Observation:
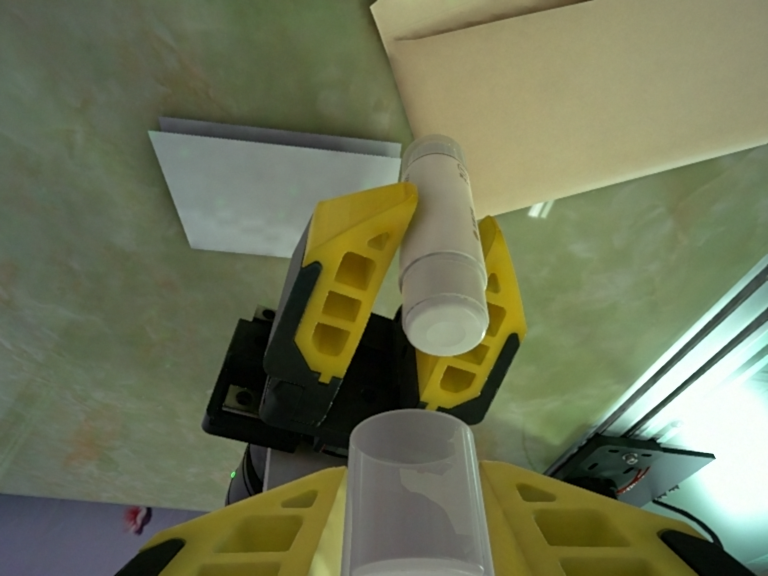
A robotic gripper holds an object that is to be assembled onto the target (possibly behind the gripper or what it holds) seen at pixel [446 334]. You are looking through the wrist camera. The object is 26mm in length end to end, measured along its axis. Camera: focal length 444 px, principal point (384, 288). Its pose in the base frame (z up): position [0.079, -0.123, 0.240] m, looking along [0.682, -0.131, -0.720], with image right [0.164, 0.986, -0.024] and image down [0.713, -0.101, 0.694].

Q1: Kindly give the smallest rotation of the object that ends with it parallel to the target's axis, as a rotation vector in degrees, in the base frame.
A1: [1, -1, 0]

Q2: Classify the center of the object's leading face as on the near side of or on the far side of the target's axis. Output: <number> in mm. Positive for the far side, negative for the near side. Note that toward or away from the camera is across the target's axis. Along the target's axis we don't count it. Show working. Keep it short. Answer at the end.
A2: Leading end at (411, 439), target at (446, 334)
Gap along the axis ≈ 29.1 mm
Pushed straight on, it lands at (409, 332)
Its miss has a component of 4.2 px to the near side
Scale that way ≈ 2.54 px/mm
Offset = 4.2 / 2.54 = 1.7 mm
=> -1.7

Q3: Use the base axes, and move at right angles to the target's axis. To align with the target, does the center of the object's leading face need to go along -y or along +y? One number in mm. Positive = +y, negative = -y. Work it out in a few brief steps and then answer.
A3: Move right ≈ 9.6 mm, along [0.06, 1.00, 0.00]
Move to the far side ≈ 1.7 mm, along [1.00, -0.06, 0.00]
y: 9.6 × 1.0 + 1.7 × -0.06 = 9.5 mm
=> 9.5

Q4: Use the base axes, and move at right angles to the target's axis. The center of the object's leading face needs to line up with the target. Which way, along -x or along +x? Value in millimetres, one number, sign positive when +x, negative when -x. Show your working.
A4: Move right ≈ 9.6 mm, along [0.06, 1.00, 0.00]
Move to the far side ≈ 1.7 mm, along [1.00, -0.06, 0.00]
x: 9.6 × 0.06 + 1.7 × 1.0 = 2.3 mm
=> 2.3

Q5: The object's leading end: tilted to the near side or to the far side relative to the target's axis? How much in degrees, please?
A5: Near side, 1°

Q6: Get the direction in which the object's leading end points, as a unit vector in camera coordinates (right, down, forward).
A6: [0.01, -0.71, 0.71]

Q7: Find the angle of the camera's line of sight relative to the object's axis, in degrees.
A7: 64°

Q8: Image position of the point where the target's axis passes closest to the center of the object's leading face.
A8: (457, 442)

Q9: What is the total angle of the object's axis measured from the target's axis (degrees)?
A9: 1°
